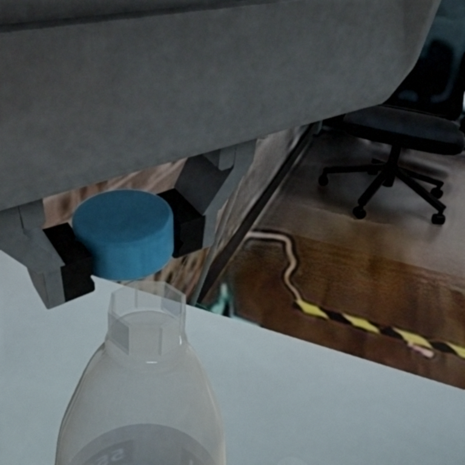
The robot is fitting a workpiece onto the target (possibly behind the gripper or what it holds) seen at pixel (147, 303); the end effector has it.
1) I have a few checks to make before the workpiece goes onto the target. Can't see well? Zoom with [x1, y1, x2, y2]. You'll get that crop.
[50, 190, 240, 380]
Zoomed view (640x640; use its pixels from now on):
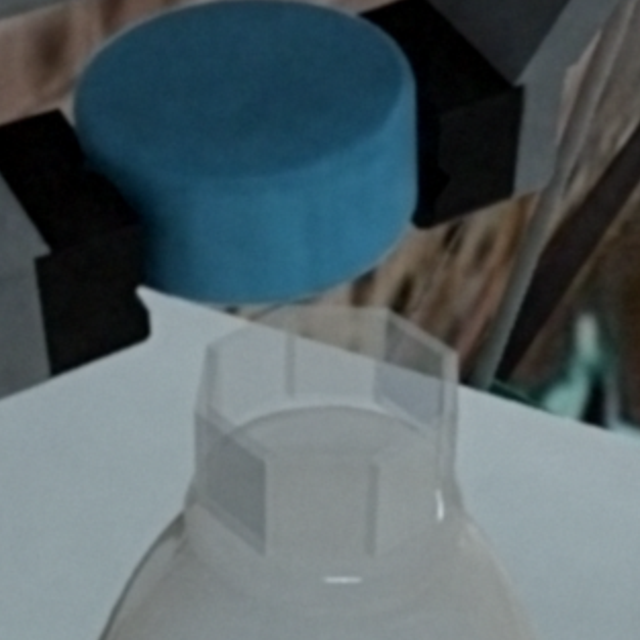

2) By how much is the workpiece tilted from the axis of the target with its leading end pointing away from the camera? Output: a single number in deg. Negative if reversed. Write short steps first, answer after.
If it were straight, the workpiece would be seen about 58° from end-on
It's seen about 52° from end-on
Its rear end leans 58 - 52 = 6° towards the camera, so its leading end points away from the camera
Answer: +6

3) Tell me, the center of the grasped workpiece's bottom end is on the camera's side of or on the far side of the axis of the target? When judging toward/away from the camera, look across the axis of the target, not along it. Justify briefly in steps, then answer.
Leading end at [256, 206], target at [329, 380]
Gap along the axis ≈ 10.4 mm
Pushed straight on, it lands at [255, 294]
Its miss has a component of 85.8 px away from the camera
Scale that way ≈ 6.2 px/mm
Offset = 85.8 / 6.2 = 13.8 mm
Answer: far side

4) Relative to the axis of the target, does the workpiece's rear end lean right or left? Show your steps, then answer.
Leading end at [256, 206]
10 mm back along its center line: [248, 122]
If it were straight, that would be at [256, 117]
The difference has a component of 7.7 px left
At about 10.91 px/mm, that's 7.7 / 10.91 = 0.7 mm
Its rear end leans asin(0.7 / 10) = 4° that way, so its leading end points right
Answer: left
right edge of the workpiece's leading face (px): [417, 200]
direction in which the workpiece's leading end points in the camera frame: [-0.05, 0.81, 0.58]
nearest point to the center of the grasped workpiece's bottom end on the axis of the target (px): [332, 289]
